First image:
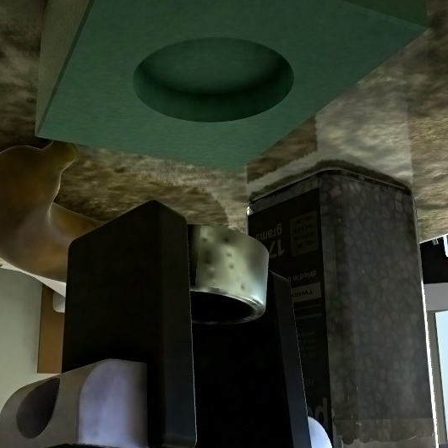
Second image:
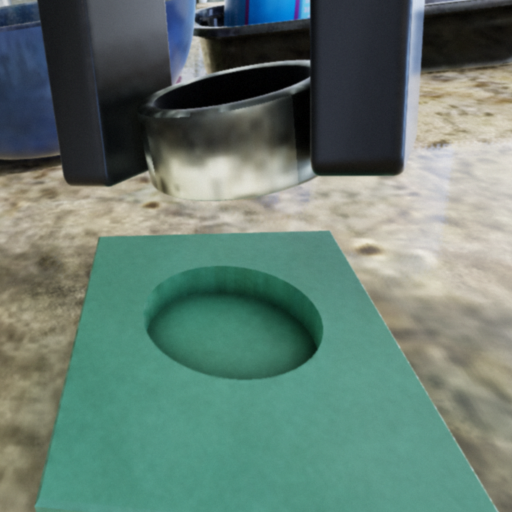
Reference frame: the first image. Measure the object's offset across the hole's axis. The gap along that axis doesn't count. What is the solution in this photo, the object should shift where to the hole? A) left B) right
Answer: B
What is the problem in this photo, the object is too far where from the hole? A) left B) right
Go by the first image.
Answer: A
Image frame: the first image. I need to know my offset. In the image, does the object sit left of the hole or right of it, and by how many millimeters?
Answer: Left of it, 2.0 mm
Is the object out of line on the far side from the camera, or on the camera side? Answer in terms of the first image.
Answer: On the far side from the camera, 4.5 mm.
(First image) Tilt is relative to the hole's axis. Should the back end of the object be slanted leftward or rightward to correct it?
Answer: It should be slanted rightward.
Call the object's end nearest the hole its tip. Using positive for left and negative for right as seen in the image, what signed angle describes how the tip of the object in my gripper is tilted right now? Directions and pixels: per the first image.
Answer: -6°
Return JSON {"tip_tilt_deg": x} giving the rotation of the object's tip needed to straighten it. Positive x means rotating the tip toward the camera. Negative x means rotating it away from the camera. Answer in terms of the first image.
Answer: {"tip_tilt_deg": 6}
